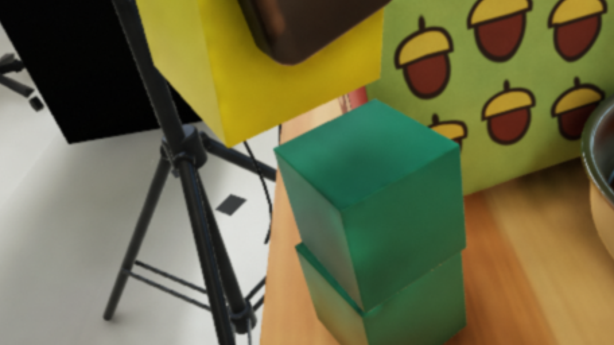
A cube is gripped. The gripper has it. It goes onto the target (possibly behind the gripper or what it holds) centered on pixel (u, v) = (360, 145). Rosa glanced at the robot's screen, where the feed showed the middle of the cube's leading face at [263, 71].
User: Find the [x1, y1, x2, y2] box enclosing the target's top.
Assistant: [271, 96, 461, 211]

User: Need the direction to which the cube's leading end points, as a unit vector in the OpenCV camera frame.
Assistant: [0.04, 0.75, 0.66]

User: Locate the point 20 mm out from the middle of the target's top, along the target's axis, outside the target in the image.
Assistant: [343, 60]

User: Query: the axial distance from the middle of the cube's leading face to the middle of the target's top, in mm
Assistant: 24.8 mm

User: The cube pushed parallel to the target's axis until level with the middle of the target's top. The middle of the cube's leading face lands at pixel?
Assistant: [295, 181]

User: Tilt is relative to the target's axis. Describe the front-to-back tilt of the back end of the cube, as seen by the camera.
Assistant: Leaning toward the camera

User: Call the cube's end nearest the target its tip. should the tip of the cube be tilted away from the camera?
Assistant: no

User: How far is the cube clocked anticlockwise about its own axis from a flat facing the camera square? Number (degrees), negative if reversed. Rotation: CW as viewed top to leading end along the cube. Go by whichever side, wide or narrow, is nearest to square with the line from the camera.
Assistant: 27

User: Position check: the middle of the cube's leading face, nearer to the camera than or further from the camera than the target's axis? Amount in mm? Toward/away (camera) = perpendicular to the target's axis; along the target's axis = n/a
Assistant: nearer, 6.9 mm

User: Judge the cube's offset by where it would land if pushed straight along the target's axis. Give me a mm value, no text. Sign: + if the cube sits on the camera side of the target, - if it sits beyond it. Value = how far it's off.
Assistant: 6.9

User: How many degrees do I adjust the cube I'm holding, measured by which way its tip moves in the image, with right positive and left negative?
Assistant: 9°

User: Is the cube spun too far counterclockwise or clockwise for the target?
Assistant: Counterclockwise

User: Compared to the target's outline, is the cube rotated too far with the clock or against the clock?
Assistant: against
